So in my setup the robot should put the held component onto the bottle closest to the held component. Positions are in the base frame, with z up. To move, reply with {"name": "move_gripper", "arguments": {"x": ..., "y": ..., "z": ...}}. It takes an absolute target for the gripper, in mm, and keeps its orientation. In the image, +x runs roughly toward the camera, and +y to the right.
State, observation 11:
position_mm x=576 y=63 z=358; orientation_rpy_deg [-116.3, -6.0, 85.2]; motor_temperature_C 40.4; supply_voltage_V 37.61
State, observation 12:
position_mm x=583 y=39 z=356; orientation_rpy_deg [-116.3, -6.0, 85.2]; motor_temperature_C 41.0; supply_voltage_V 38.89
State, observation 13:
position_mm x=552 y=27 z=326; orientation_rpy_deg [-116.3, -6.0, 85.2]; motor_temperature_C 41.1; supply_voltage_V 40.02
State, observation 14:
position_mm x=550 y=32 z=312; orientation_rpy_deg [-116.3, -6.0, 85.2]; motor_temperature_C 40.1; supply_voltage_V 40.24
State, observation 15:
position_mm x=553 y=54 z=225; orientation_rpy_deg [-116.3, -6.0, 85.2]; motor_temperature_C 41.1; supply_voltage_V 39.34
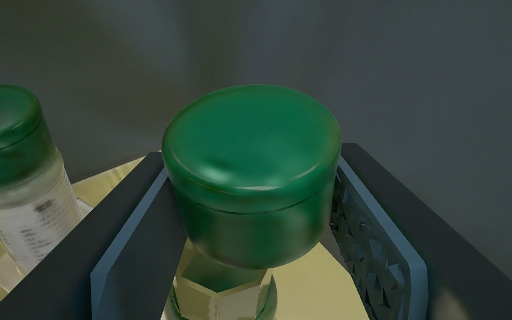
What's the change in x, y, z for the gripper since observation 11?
x=-23 y=-9 z=-133

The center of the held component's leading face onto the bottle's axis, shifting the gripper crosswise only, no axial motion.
{"name": "move_gripper", "arguments": {"x": 552, "y": 46, "z": 225}}

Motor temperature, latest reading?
41.1 C
